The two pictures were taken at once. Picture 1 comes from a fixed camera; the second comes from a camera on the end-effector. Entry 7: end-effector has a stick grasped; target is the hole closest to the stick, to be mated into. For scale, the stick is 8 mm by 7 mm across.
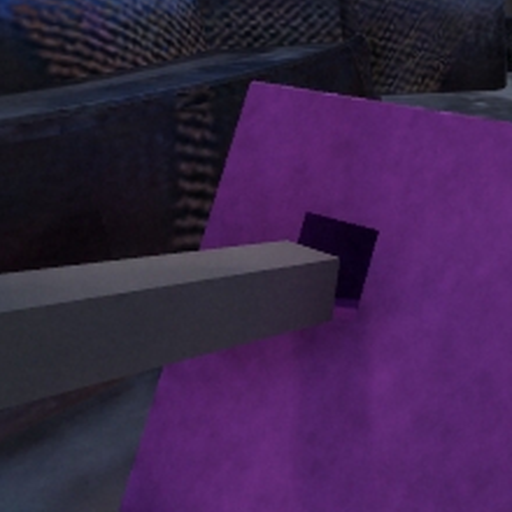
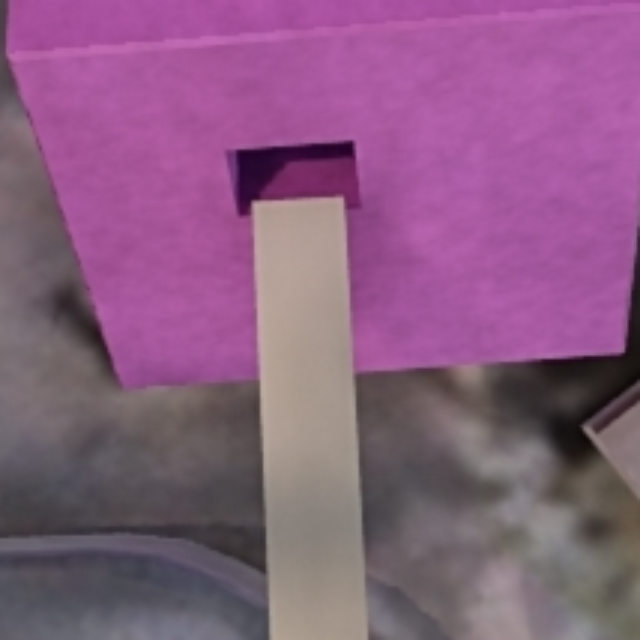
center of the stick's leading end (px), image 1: (309, 279)
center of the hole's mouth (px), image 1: (329, 264)
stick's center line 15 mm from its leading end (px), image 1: (164, 307)
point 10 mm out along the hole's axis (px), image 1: (251, 257)
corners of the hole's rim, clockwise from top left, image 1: (306, 211), (379, 230), (353, 321), (281, 297)
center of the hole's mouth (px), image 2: (294, 179)
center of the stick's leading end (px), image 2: (300, 214)
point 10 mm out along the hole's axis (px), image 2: (298, 275)
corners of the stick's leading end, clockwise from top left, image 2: (252, 201), (344, 196), (346, 226), (257, 231)
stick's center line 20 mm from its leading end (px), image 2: (310, 430)
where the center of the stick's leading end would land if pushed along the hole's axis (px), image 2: (299, 191)
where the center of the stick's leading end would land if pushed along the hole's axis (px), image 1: (326, 281)

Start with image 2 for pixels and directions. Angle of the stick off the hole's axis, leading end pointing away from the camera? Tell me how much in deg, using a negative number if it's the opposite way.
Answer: -12

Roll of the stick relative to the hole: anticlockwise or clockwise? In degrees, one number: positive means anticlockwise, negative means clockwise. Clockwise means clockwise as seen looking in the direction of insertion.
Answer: -2

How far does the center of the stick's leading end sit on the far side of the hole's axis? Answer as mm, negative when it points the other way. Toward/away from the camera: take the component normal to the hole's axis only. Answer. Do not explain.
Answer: 1.8

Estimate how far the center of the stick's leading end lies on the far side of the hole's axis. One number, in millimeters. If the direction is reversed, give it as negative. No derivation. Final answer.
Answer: 1.8

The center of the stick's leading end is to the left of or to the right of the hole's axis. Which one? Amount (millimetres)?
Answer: 0.4 mm right

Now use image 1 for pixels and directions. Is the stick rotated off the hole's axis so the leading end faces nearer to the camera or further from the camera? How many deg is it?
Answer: 2 degrees nearer

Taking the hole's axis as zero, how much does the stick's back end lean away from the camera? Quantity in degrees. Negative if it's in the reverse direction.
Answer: 2
